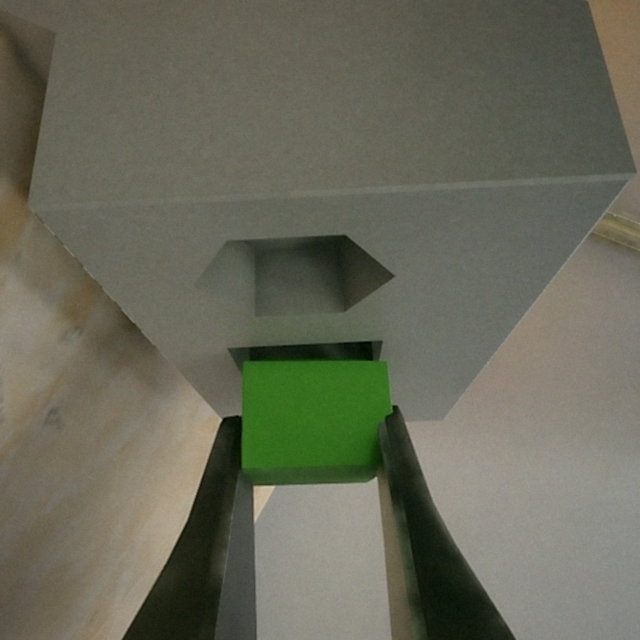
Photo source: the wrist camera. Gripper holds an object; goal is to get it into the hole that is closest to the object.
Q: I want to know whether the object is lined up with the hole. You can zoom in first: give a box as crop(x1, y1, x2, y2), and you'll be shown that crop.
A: crop(120, 280, 460, 620)
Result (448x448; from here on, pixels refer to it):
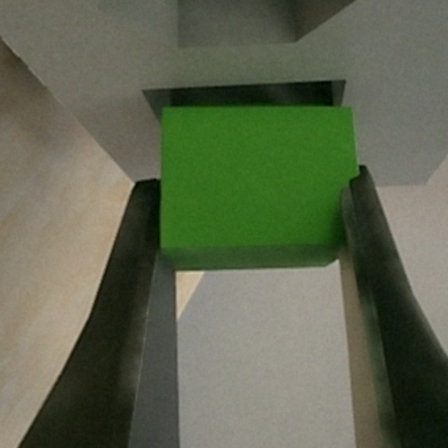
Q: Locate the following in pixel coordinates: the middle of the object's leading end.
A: (248, 125)
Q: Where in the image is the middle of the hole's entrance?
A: (248, 114)
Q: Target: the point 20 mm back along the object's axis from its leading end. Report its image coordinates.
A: (252, 236)
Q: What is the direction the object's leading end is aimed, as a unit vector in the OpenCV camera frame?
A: [-0.04, -0.93, 0.38]
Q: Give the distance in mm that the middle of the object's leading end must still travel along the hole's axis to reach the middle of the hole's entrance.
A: 1.6 mm
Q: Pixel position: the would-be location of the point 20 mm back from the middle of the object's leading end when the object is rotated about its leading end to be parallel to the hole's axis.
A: (252, 236)
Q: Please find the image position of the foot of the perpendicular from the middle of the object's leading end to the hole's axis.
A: (248, 123)
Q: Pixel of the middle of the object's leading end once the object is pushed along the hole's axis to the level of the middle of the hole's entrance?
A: (248, 117)
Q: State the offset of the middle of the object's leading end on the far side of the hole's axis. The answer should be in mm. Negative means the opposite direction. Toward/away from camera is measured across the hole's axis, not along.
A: 1.6
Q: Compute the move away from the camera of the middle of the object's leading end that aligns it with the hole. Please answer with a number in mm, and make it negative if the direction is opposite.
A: -1.6
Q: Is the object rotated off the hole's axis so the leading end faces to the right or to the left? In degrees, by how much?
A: 0°
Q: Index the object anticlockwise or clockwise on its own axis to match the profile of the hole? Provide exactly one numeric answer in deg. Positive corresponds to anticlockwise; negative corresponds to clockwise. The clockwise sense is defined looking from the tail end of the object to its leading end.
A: 9
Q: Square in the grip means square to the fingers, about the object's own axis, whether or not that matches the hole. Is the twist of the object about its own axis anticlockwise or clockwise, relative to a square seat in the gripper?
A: clockwise
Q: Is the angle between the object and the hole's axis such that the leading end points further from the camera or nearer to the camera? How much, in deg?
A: further, 1°
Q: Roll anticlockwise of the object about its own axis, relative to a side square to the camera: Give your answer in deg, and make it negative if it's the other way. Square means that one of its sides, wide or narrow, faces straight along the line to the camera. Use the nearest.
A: -6
